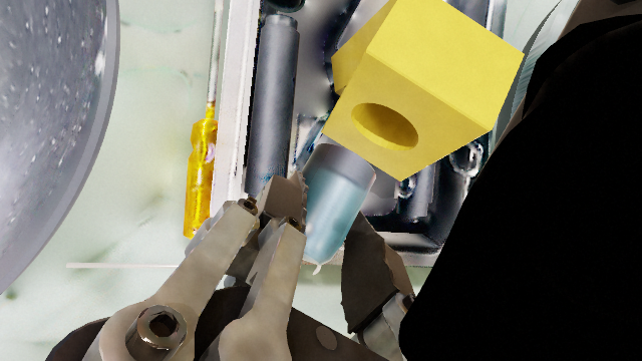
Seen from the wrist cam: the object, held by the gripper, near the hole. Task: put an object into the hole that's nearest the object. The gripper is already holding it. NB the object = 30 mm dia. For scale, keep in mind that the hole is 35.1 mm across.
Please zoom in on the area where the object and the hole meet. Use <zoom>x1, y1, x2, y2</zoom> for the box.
<zoom>220, 10, 470, 260</zoom>
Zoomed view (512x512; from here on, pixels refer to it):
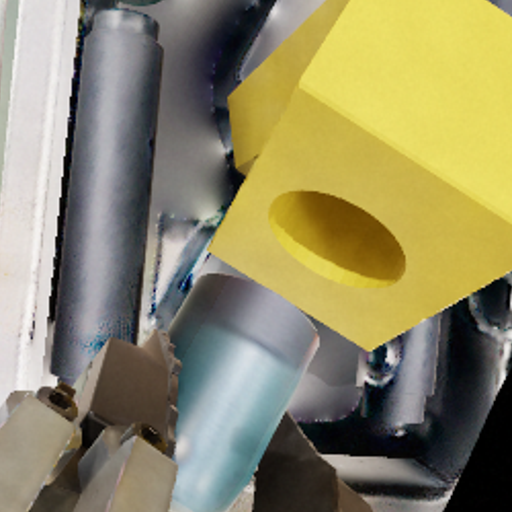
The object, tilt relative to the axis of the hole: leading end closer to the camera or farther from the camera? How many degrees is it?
Closer, 1°
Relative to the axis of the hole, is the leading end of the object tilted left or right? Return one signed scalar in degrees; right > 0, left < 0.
-1
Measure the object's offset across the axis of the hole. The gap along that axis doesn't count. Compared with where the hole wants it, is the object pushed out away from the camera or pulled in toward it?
Pulled in
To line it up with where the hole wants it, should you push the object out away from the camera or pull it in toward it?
Push out
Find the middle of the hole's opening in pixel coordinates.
(334, 242)
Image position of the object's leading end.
(257, 312)
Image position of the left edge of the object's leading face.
(196, 279)
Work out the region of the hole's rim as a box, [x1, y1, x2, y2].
[268, 190, 405, 288]
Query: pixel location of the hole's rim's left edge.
(269, 206)
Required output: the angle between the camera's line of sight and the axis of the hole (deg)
60°
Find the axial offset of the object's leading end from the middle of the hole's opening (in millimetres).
27 mm
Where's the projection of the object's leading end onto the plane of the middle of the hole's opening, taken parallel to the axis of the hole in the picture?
(312, 216)
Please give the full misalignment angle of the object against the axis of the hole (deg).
2°
